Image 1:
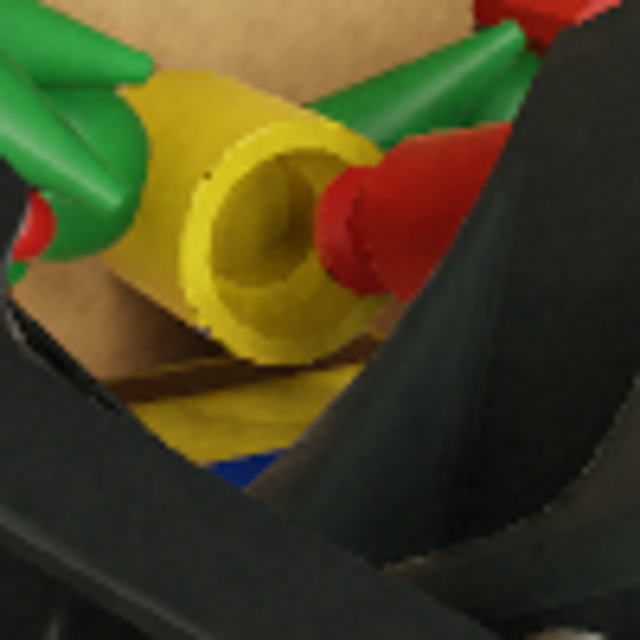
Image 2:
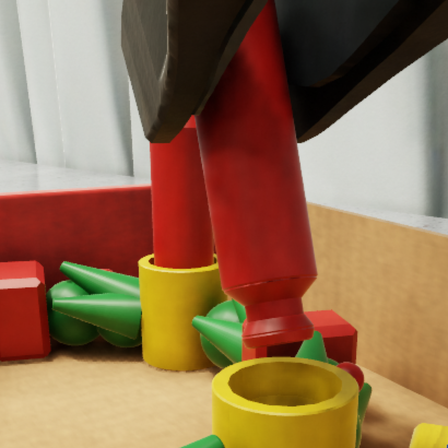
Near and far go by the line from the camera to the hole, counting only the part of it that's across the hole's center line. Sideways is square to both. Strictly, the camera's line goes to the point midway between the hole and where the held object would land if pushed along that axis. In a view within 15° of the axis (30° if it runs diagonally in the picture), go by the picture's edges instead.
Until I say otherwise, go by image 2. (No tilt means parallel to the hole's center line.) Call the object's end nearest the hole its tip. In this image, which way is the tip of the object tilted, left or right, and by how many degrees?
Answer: Right, 10 degrees
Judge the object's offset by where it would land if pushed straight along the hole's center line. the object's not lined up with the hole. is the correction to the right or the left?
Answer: to the right
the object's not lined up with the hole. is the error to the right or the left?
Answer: to the left
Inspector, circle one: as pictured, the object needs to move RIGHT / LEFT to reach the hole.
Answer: Right
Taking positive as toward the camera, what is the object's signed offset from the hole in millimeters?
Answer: -4 mm
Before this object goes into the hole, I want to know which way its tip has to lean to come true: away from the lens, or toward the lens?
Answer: Away from the lens
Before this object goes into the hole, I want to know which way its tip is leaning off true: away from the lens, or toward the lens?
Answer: Toward the lens
